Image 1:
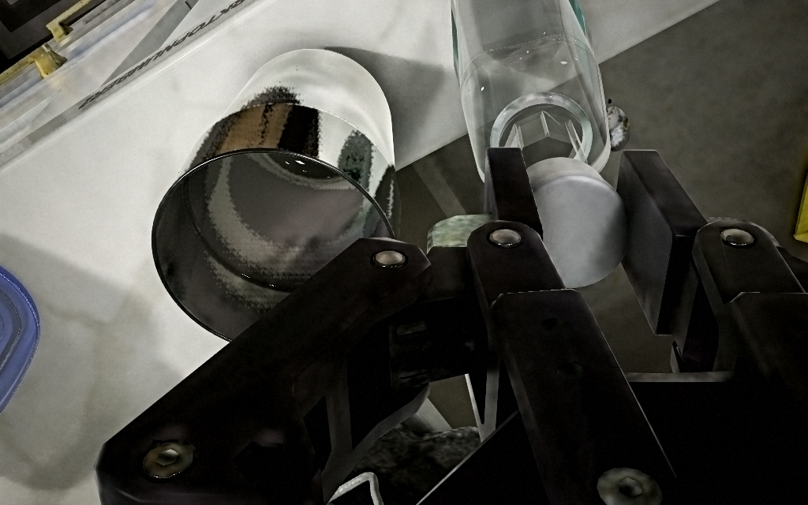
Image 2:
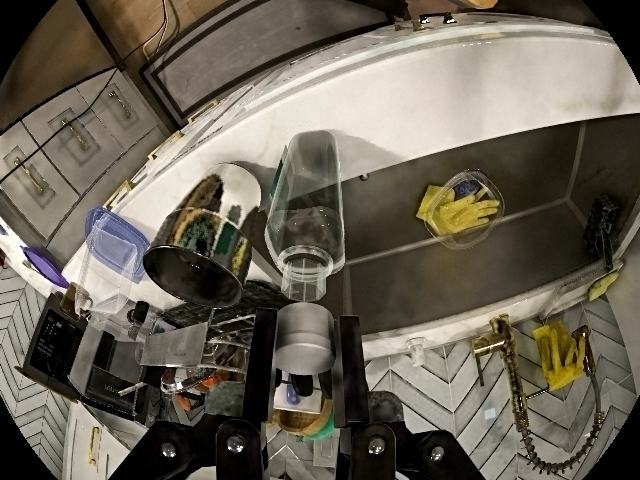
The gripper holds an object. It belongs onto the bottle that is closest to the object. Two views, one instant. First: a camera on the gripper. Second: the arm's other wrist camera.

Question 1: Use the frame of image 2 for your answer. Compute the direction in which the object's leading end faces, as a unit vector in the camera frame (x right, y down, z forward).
[-0.03, -0.55, 0.84]
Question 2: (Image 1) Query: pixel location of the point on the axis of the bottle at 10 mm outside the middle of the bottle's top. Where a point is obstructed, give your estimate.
[552, 189]
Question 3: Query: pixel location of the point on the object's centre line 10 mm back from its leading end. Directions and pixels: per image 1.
[565, 221]
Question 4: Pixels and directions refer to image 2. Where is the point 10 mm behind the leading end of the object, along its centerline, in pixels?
[304, 341]
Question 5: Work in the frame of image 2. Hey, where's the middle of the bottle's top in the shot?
[303, 292]
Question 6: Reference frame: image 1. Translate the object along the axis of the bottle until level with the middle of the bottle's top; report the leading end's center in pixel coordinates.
[551, 185]
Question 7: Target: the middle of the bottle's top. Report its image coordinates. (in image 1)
[547, 167]
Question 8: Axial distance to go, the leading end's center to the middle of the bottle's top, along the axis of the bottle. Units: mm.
10.6 mm
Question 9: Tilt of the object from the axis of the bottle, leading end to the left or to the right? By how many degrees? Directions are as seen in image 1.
Left, 6°
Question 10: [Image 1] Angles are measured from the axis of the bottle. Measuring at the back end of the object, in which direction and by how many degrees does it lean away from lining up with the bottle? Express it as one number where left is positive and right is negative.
-6°
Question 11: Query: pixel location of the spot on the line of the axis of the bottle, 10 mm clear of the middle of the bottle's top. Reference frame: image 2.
[301, 314]
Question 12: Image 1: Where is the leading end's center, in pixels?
[557, 208]
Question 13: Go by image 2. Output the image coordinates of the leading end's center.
[304, 321]
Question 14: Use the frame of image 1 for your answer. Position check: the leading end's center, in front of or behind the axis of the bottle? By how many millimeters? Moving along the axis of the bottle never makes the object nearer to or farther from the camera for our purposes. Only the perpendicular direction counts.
Behind, 4.8 mm
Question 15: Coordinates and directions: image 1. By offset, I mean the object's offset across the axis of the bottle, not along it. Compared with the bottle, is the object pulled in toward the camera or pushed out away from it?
Pushed out
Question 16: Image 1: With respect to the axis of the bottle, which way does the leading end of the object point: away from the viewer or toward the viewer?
Away
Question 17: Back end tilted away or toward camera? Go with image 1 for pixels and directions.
toward
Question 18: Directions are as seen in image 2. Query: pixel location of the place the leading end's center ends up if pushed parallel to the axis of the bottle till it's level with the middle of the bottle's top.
[305, 297]
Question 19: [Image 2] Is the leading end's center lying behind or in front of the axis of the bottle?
Behind
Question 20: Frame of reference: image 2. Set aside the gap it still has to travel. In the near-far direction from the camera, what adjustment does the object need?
Move it nearer the camera.
